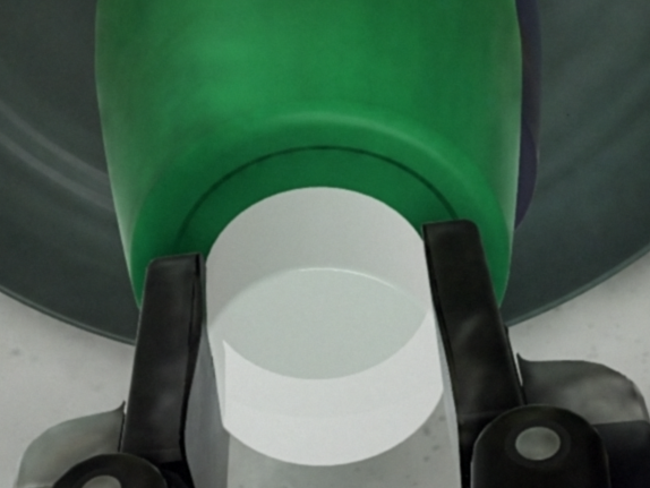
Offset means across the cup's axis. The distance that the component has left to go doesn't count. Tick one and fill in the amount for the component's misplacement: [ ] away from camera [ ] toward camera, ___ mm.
Toward camera, 3 mm
